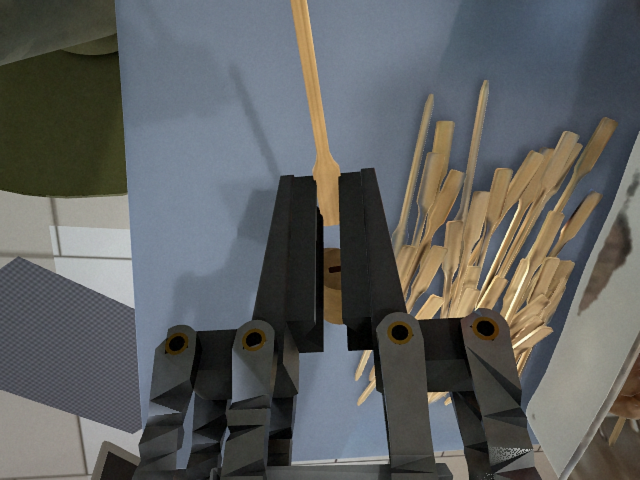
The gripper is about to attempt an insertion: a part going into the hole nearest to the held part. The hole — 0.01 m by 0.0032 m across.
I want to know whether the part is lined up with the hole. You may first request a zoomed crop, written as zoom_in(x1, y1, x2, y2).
zoom_in(240, 140, 430, 330)
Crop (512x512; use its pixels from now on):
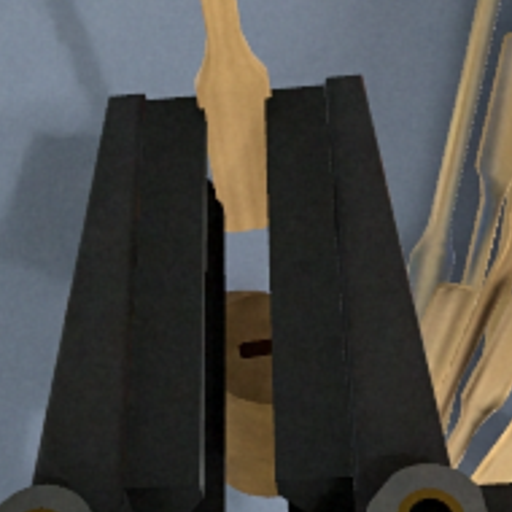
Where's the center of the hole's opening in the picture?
(269, 346)
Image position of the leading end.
(254, 222)
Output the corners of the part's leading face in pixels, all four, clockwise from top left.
(222, 222), (285, 211), (287, 223), (223, 234)
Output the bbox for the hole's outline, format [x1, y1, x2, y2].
[237, 333, 302, 359]
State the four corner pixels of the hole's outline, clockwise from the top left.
(237, 343), (298, 333), (302, 349), (241, 359)
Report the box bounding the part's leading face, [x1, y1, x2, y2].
[222, 211, 287, 234]
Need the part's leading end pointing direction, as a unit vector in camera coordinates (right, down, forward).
[0.13, 0.59, 0.80]
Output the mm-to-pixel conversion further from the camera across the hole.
5.1
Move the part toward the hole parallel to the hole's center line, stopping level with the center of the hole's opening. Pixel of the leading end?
(254, 347)
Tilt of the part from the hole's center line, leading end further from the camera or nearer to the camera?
Further
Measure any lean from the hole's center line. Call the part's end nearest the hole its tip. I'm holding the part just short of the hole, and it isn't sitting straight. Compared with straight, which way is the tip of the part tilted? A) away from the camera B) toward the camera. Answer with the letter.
A
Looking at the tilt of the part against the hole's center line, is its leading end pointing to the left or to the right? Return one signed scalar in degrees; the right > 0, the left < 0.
+6
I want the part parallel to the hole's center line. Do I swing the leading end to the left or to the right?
Left
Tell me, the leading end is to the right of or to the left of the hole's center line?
Left
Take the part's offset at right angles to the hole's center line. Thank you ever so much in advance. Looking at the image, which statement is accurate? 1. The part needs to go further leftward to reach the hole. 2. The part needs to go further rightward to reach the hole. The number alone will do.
2
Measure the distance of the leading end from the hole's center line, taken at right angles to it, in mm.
2.5
